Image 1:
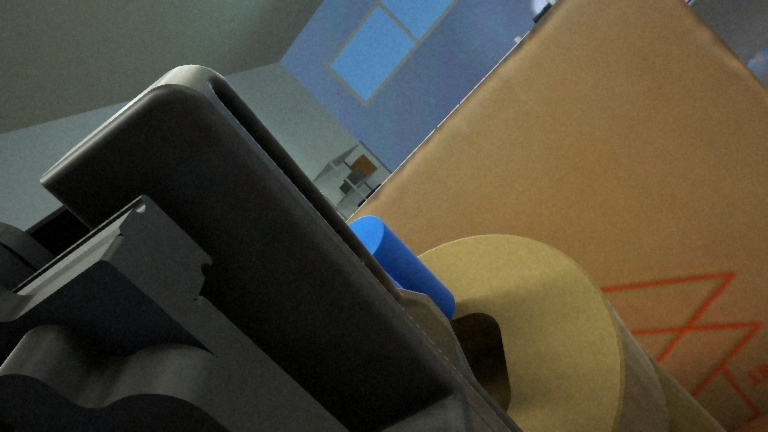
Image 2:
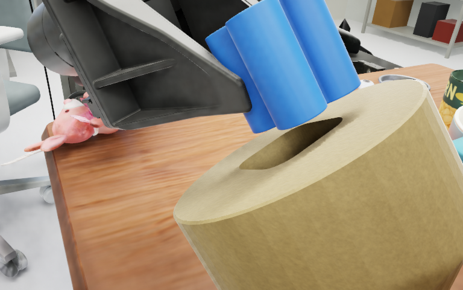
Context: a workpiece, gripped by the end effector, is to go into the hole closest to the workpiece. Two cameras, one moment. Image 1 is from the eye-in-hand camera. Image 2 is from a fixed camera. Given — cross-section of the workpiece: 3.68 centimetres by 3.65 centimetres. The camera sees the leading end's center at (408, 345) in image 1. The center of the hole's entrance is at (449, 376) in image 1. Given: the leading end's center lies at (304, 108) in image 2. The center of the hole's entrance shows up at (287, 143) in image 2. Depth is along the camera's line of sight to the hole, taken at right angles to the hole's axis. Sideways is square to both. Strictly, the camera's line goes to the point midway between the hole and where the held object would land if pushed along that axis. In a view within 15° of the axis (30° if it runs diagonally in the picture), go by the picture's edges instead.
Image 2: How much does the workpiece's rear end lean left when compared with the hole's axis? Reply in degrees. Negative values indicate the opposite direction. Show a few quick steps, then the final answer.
Leading end at (304, 108)
30 mm back along its center line: (269, 35)
If it were straight, that would be at (266, 36)
The difference has a component of 2.6 px right
At about 2.82 px/mm, that's 2.6 / 2.82 = 0.9 mm
Its rear end leans asin(0.9 / 30) = 2° that way, so its leading end points left
Answer: -2
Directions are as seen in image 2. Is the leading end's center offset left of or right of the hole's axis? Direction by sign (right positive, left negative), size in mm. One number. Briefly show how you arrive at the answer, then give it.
Leading end at (304, 108), hole at (287, 143)
Gap along the axis ≈ 9.8 mm
Pushed straight in, it lands at (316, 131)
Its miss has a component of 31.0 px right
Scale that way ≈ 2.62 px/mm
Offset = 31.0 / 2.62 = 11.8 mm
Answer: 11.8
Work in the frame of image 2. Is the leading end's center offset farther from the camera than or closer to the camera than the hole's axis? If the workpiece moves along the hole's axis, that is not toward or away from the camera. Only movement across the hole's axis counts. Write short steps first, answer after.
Image 2: leading end at (304, 108), hole at (287, 143)
Image 1: leading end at (408, 345), hole at (449, 376)
Let g be the gap along the axis, d the offset away from image 2's camera, and s the offset to the right in image 2
s ≈ 11.8 mm
In image 2 it looks 8.7 mm out along the axis: 0.98 g + 0.22 d - 0.01 s = 8.7
In image 1 it looks 0.3 mm across the axis (down is positive): 0.95 d + 0.3 s = 0.3
Solving: g = 9.8 mm, d = -3.4 mm
Answer: closer
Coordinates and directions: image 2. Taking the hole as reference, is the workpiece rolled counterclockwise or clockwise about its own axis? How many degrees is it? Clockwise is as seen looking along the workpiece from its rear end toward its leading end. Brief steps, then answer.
Across its leading end, its midline runs from (269, 132) to (336, 87)
Matched to the hole, that would run from (268, 132) to (337, 87)
So it's rolled about 2° counterclockwise
Answer: 2° counterclockwise
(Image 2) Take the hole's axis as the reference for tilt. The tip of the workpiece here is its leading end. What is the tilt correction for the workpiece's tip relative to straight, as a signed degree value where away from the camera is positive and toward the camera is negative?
-2°
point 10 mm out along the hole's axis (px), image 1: (432, 363)
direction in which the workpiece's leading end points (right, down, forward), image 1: [0.57, 0.58, 0.58]
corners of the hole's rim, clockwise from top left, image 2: (231, 169), (296, 125), (353, 114), (276, 169)
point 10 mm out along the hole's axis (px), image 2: (275, 121)
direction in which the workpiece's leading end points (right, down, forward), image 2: [0.46, 0.87, 0.19]
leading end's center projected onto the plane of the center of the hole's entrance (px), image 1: (424, 358)
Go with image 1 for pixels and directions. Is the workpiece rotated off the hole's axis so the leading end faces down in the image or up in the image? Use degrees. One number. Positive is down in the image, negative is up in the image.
1
